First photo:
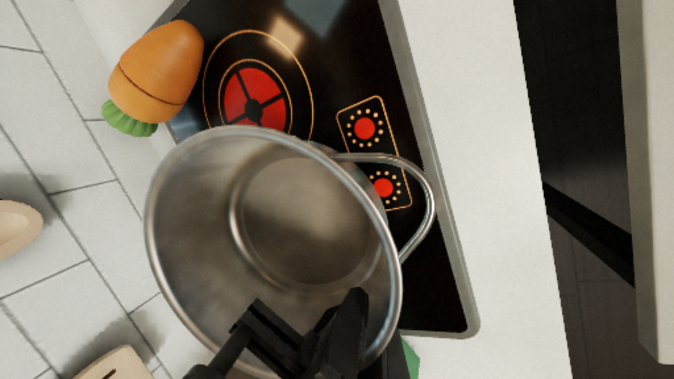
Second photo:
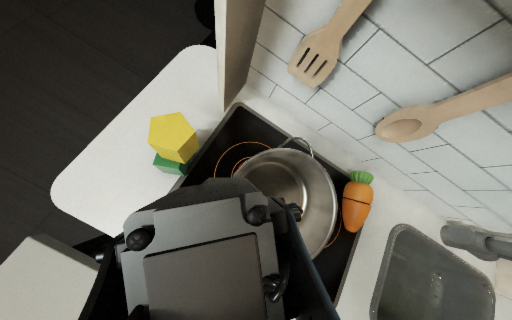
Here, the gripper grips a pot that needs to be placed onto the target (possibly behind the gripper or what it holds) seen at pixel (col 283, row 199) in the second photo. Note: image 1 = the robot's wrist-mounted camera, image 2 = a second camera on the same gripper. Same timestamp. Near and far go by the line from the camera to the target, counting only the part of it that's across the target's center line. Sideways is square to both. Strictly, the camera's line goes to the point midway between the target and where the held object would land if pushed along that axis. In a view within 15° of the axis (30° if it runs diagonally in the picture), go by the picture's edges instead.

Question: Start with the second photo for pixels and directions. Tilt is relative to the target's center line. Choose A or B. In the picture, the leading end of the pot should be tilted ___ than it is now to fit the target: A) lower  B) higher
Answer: A

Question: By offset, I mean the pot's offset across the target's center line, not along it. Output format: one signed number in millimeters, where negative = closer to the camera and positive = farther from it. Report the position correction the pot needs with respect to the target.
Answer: 27.2
